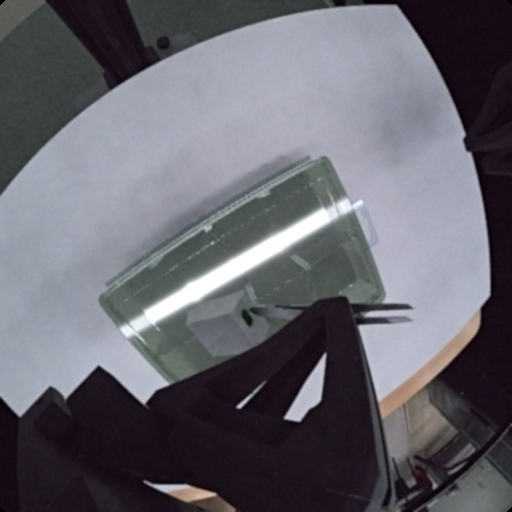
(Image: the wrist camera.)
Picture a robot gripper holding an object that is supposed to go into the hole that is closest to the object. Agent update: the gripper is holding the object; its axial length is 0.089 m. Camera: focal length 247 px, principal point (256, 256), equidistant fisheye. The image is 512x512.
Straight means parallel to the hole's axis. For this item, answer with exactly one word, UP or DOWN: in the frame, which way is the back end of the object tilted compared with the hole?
DOWN
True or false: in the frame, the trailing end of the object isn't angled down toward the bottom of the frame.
False
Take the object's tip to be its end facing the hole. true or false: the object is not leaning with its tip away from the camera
false
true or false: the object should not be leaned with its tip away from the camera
true
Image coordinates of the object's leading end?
(249, 310)
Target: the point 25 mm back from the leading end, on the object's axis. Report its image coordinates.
(282, 311)
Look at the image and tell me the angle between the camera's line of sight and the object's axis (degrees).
40°
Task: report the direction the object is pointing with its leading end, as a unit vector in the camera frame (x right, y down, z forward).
[-0.66, 0.13, 0.74]
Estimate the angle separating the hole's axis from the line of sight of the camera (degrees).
55°
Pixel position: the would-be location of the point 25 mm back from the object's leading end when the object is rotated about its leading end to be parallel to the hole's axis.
(288, 299)
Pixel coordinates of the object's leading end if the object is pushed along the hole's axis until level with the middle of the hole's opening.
(245, 311)
